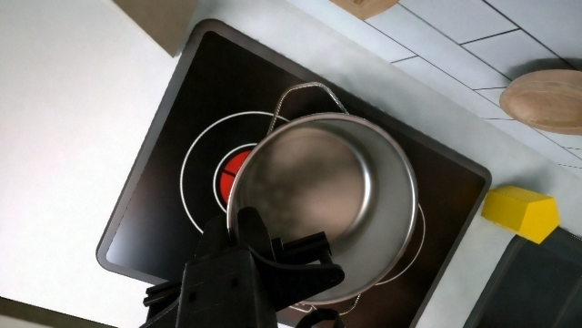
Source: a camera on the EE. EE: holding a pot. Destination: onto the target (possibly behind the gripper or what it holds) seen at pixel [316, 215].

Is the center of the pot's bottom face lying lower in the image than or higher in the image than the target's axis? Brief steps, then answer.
Leading end at (307, 192), target at (316, 215)
Gap along the axis ≈ 3.4 mm
Pushed straight on, it lands at (306, 190)
Its miss has a component of 25.4 px toward the top of the picture
Scale that way ≈ 1.23 px/mm
Offset = 25.4 / 1.23 = 20.7 mm
=> higher

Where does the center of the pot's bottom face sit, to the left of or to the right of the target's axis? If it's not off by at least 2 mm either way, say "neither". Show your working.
Leading end at (307, 192), target at (316, 215)
Gap along the axis ≈ 3.4 mm
Pushed straight on, it lands at (306, 190)
Its miss has a component of 10.8 px to the left
Scale that way ≈ 1.24 px/mm
Offset = 10.8 / 1.24 = 8.7 mm
=> left

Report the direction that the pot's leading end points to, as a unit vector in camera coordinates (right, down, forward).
[-0.19, -0.17, 0.97]

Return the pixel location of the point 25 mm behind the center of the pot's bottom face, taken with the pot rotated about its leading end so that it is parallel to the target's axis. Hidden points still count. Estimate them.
(316, 201)
